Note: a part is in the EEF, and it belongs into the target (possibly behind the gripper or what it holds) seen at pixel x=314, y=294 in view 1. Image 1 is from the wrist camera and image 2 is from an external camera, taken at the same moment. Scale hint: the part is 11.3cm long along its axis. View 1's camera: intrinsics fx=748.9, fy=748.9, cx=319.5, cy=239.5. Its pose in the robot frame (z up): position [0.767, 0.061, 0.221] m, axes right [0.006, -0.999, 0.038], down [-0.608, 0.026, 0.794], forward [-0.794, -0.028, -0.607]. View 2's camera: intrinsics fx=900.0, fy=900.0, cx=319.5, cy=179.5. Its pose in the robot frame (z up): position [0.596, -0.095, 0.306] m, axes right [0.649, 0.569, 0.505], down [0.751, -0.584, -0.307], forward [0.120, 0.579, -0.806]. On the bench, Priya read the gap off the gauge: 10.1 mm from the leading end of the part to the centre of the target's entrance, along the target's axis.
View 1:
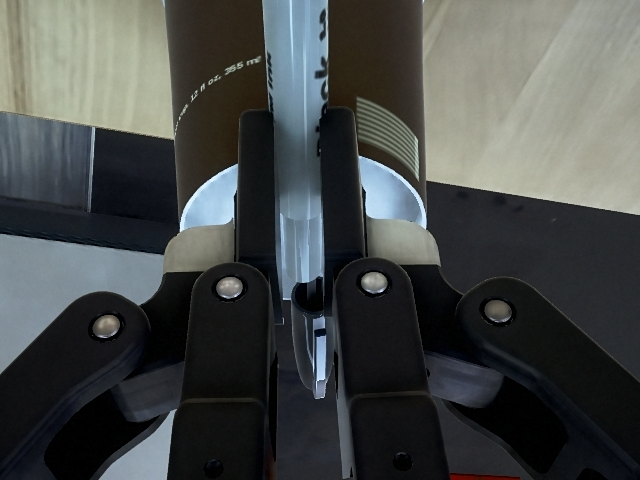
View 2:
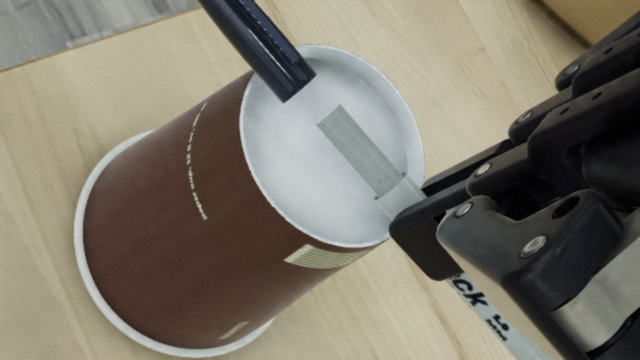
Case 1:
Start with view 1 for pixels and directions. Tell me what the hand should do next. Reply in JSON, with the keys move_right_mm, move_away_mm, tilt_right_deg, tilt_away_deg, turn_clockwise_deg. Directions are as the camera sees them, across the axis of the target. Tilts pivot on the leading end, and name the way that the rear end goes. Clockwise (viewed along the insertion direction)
{"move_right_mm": 2.9, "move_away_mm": -1.4, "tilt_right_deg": 0, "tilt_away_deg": 0, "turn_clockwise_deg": 0}
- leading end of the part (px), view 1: (303, 268)
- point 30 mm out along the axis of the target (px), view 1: (314, 223)
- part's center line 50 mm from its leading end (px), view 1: (299, 123)
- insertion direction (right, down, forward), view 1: [-0.01, 0.60, 0.80]
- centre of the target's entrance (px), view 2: (300, 89)
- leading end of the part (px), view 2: (327, 114)
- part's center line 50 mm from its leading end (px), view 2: (443, 247)
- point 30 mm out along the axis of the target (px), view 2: (371, 172)
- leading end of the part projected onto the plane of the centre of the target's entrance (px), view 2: (303, 86)
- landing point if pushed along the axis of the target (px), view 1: (303, 290)
